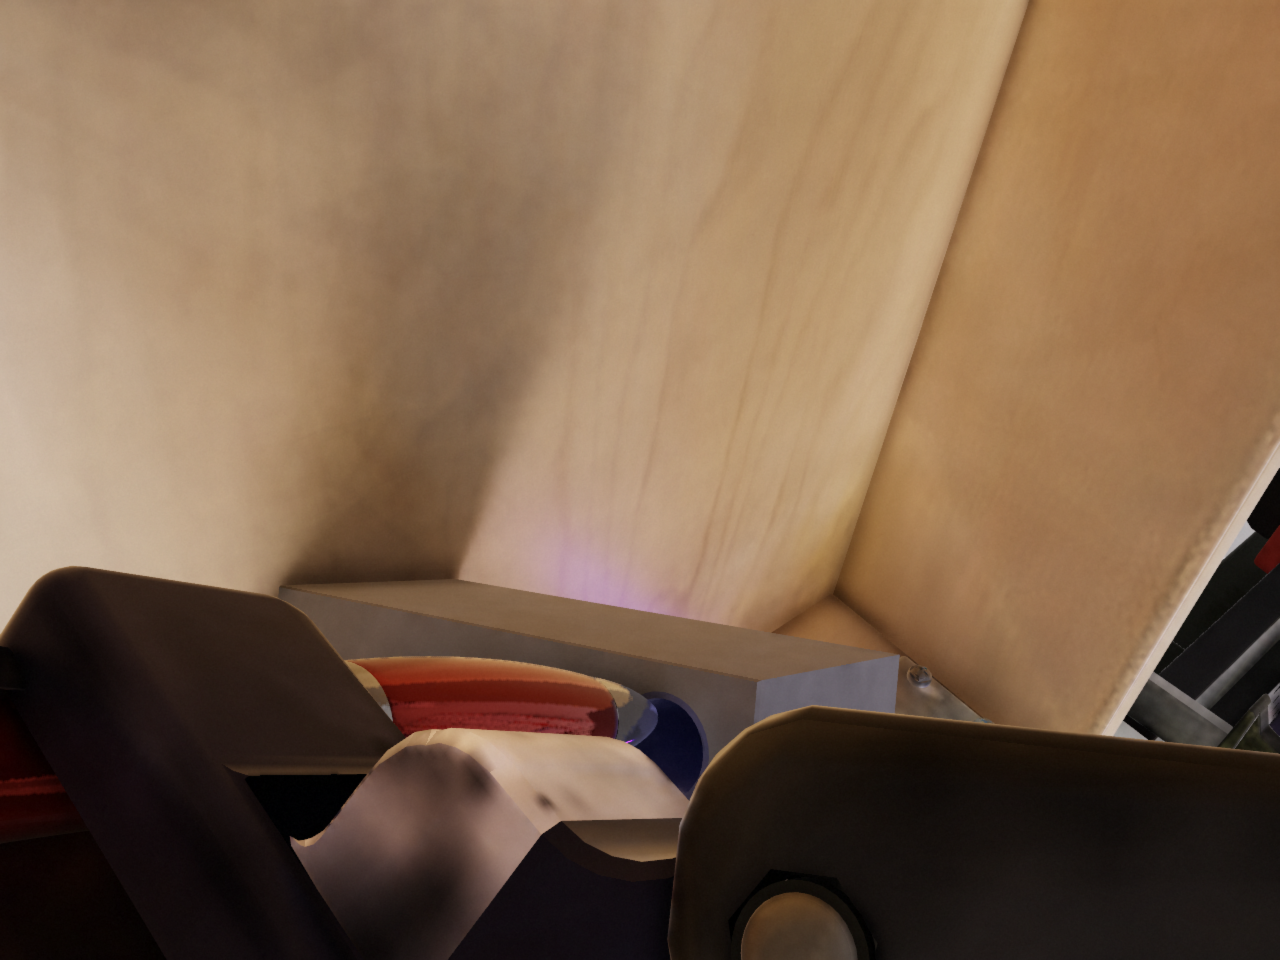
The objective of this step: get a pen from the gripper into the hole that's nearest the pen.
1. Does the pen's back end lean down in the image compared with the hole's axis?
No
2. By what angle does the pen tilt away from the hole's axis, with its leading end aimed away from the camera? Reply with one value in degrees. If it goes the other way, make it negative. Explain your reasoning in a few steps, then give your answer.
Leading end at (645, 717)
30 mm back along its center line: (499, 726)
If it were straight, that would be at (472, 752)
The difference has a component of 28.9 px closer to the camera
At about 7.35 px/mm, that's 28.9 / 7.35 = 3.9 mm
Its back end leans asin(3.9 / 30) = 7° that way, so its leading end points farther from the camera
=> 7
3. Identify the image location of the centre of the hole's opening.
(660, 749)
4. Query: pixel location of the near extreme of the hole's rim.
(701, 740)
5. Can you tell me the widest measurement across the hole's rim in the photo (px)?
103
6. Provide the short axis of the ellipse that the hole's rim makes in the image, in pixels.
81
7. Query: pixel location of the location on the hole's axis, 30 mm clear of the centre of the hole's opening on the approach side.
(491, 790)
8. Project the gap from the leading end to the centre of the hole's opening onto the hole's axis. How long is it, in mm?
2.0 mm
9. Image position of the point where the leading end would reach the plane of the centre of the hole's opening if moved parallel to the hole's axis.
(654, 715)
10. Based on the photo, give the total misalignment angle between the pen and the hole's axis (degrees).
8
